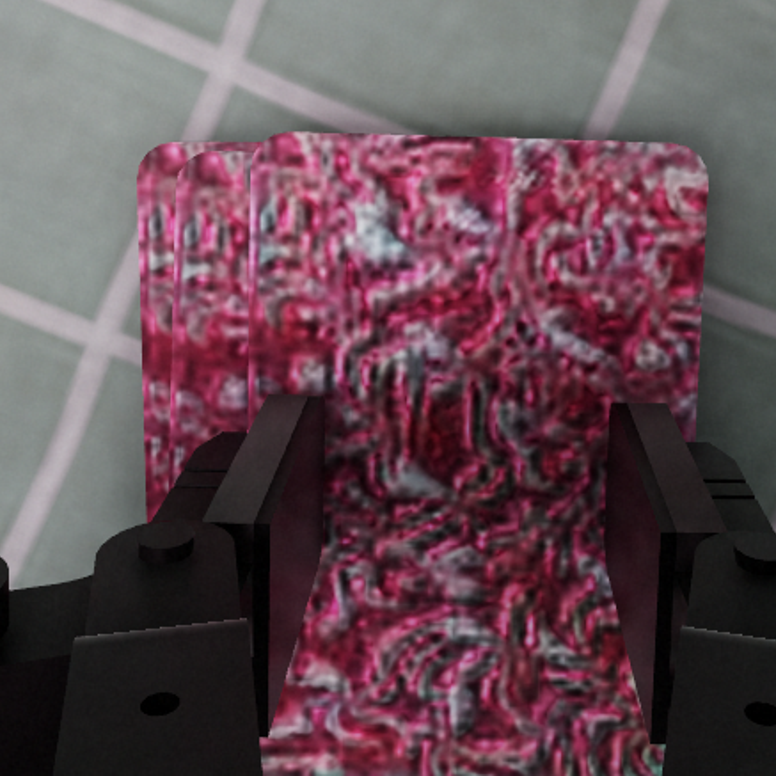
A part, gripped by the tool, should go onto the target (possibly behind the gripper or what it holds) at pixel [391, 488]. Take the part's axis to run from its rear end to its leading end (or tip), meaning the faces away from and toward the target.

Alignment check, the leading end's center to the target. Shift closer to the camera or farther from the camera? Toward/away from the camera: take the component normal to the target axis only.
Farther

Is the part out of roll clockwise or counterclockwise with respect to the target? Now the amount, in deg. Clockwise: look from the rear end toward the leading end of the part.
Counterclockwise, 2°

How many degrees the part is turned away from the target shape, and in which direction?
2° counterclockwise

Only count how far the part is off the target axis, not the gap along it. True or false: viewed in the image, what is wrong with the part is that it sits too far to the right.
False

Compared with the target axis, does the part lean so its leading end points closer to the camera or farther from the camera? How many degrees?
Farther, 1°
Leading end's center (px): (389, 468)
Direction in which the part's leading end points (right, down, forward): [-0.05, -0.11, 0.99]
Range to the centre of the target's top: 16.3 cm
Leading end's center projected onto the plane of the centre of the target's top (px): (389, 463)
